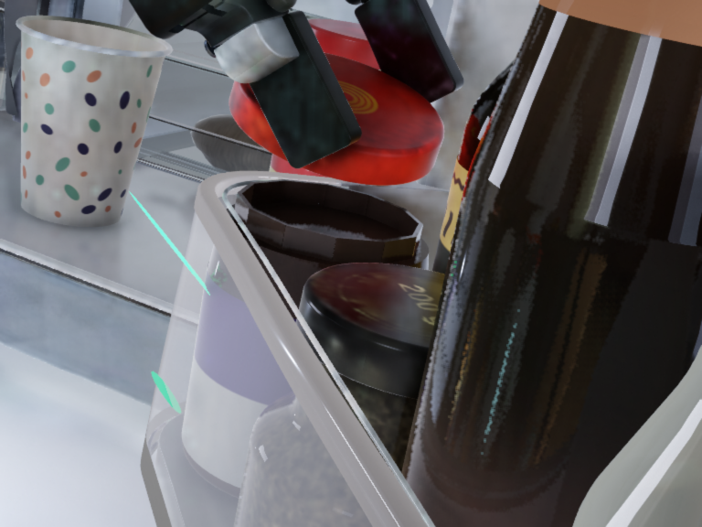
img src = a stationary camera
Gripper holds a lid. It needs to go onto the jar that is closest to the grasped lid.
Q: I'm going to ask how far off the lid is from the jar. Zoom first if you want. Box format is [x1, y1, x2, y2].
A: [150, 20, 520, 390]
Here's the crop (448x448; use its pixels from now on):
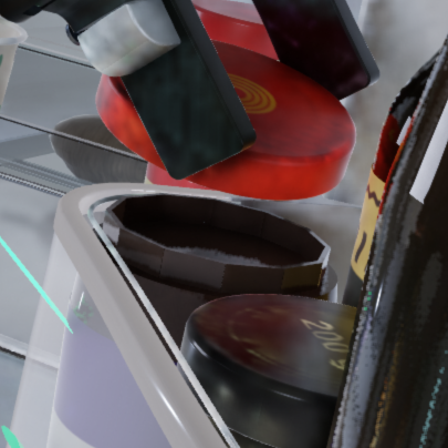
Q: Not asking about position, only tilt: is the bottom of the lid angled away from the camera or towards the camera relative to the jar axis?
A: Away
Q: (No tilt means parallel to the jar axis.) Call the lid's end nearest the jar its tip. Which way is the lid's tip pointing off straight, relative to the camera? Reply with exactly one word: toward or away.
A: away
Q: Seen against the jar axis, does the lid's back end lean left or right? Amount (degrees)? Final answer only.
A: 6 degrees right
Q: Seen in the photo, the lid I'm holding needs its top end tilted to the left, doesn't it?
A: Yes
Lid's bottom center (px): (221, 131)
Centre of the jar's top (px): (220, 227)
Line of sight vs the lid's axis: 66 degrees
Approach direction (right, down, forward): [-0.21, 0.93, 0.31]
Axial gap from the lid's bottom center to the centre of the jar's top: 23.9 mm
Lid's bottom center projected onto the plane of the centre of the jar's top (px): (202, 223)
